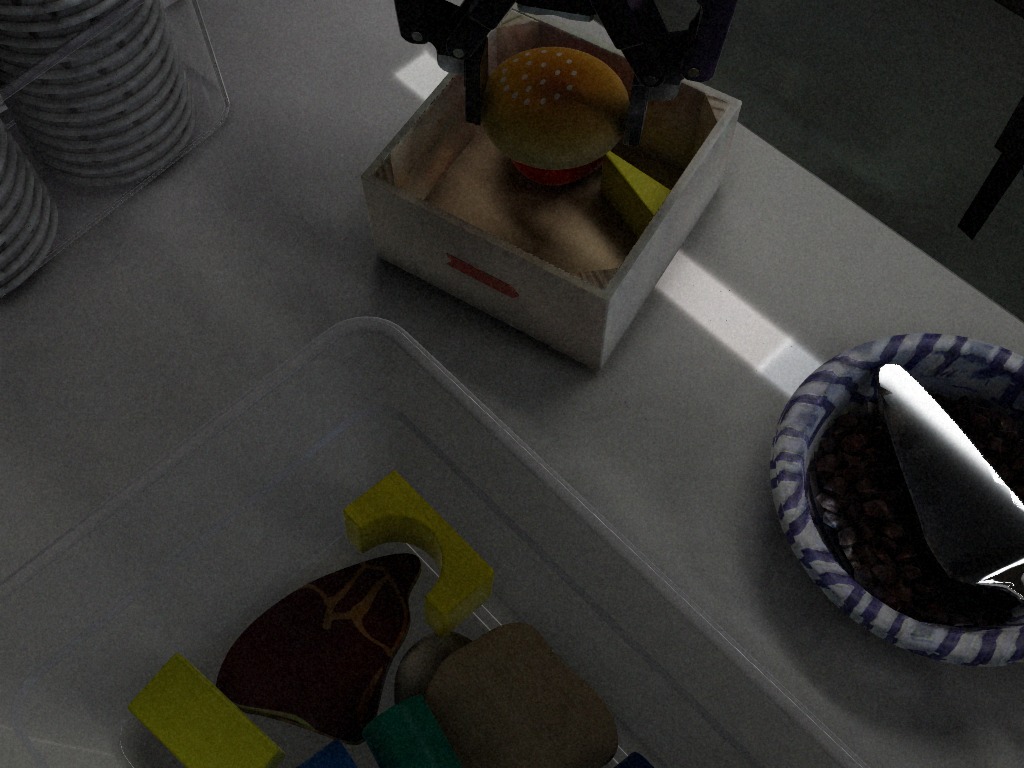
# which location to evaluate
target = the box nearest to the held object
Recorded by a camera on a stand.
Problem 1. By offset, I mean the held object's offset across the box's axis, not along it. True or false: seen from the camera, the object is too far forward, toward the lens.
False

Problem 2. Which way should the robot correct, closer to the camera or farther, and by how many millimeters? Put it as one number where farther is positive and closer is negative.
-5.2 mm

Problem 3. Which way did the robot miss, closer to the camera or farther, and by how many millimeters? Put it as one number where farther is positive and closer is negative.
+5.2 mm
